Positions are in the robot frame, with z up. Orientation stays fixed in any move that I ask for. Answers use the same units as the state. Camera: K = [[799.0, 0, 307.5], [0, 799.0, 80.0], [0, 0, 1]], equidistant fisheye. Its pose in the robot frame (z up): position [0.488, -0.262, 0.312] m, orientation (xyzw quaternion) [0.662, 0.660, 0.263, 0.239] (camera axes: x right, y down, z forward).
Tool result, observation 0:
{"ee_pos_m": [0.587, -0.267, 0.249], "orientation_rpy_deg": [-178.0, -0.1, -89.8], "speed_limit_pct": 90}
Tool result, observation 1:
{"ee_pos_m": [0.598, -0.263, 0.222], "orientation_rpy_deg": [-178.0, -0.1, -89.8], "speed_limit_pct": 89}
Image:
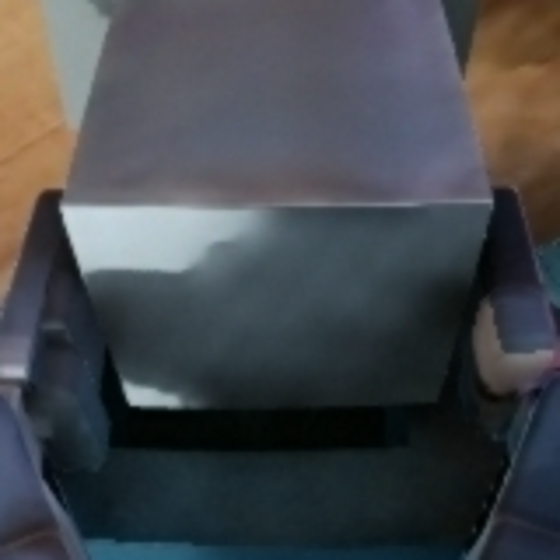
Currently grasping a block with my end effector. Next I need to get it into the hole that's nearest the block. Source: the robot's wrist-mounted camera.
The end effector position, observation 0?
[0.587, -0.267, 0.249]

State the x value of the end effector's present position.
0.598

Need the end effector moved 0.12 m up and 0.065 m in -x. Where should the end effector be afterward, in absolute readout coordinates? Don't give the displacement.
[0.533, -0.263, 0.342]
